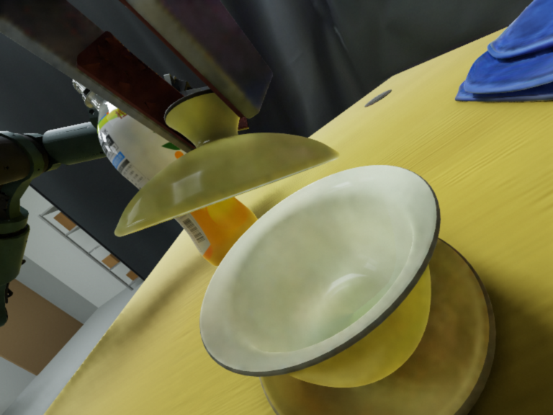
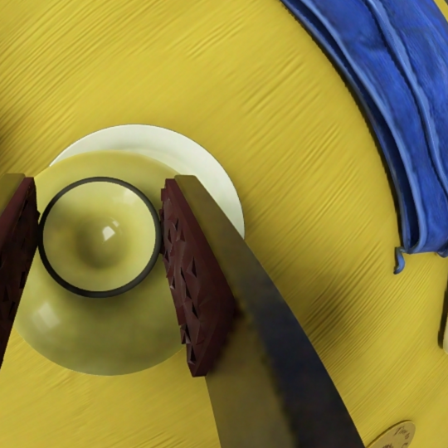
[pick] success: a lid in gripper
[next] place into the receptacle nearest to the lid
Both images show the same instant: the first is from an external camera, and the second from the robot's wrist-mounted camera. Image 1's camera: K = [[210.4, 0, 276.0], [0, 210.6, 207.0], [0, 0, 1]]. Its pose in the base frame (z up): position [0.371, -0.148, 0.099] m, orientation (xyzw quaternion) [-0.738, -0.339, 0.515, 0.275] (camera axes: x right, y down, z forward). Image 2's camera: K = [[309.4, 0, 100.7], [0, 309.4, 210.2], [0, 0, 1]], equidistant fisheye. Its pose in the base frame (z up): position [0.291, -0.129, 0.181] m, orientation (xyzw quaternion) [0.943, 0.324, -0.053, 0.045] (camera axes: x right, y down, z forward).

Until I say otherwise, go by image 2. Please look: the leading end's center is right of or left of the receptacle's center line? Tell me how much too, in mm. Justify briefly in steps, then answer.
Leading end at (106, 257), receptacle at (134, 237)
Gap along the axis ≈ 25.2 mm
Pushed straight in, it lands at (113, 244)
Its miss has a component of 20.8 px left
Scale that way ≈ 2.54 px/mm
Offset = 20.8 / 2.54 = 8.2 mm
Final answer: left, 8.2 mm

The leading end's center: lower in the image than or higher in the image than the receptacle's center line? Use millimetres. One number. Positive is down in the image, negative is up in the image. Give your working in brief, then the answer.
Leading end at (106, 257), receptacle at (134, 237)
Gap along the axis ≈ 25.2 mm
Pushed straight in, it lands at (113, 244)
Its miss has a component of 7.1 px down in the image
Scale that way ≈ 2.51 px/mm
Offset = 7.1 / 2.51 = 2.8 mm
Final answer: 2.8

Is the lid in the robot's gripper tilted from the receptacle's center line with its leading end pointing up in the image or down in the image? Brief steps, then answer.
Leading end at (106, 257)
30 mm back along its center line: (98, 235)
If it were straight, that would be at (91, 283)
The difference has a component of 46.9 px up in the image
At about 4.41 px/mm, that's 46.9 / 4.41 = 10.6 mm
Its rear end leans asin(10.6 / 30) = 21° that way, so its leading end points down in the image
Final answer: down

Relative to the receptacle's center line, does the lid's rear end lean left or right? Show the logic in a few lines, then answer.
Leading end at (106, 257)
30 mm back along its center line: (98, 235)
If it were straight, that would be at (91, 283)
The difference has a component of 6.2 px right
At about 4.48 px/mm, that's 6.2 / 4.48 = 1.4 mm
Its rear end leans asin(1.4 / 30) = 3° that way, so its leading end points left
Final answer: right

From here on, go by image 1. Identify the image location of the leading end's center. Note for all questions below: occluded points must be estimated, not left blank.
(238, 194)

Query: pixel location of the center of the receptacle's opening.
(295, 236)

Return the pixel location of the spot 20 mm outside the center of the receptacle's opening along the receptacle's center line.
(264, 195)

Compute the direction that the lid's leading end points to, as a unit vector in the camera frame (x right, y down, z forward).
[0.34, 0.93, 0.11]

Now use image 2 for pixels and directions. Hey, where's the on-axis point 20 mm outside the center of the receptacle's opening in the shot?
(133, 245)

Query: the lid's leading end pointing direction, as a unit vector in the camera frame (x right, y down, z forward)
[0.08, 0.31, 0.95]

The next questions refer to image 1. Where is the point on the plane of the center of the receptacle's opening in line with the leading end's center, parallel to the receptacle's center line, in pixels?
(277, 243)

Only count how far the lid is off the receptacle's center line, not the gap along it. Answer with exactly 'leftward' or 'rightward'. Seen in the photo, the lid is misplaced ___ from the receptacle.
leftward
